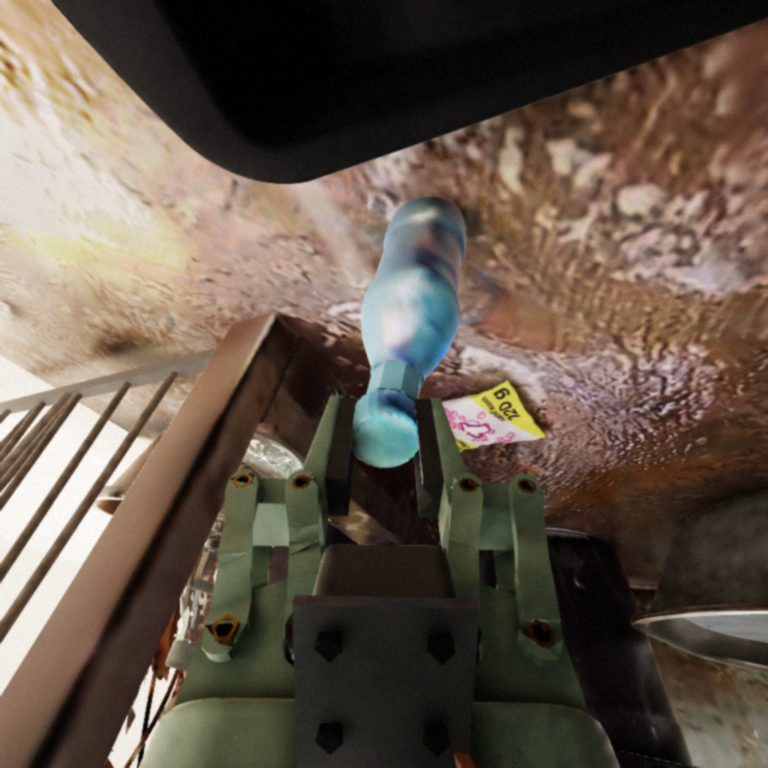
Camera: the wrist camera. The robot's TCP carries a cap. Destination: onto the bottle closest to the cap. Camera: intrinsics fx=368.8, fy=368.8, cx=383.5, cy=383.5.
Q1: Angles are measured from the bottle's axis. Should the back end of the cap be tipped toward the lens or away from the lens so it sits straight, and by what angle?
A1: Away from the lens, 23°

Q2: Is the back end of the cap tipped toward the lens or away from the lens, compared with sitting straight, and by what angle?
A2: Toward the lens, 23°

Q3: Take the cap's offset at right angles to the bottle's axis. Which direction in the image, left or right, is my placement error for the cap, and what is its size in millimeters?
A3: Left, 2 mm

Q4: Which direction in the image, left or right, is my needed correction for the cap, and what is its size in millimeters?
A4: Right, 2 mm

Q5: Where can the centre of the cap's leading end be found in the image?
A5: (385, 416)

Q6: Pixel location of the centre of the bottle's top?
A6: (391, 404)

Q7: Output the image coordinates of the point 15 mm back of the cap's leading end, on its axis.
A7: (385, 436)

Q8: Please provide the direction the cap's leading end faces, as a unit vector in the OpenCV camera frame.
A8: [0.01, -0.51, 0.86]

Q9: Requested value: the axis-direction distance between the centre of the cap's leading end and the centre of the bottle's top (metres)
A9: 0.008 m

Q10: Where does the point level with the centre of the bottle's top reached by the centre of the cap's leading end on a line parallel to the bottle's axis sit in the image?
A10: (387, 403)

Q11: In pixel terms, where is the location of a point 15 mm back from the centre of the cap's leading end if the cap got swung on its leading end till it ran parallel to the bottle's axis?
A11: (379, 444)

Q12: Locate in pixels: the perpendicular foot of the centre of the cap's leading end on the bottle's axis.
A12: (389, 417)
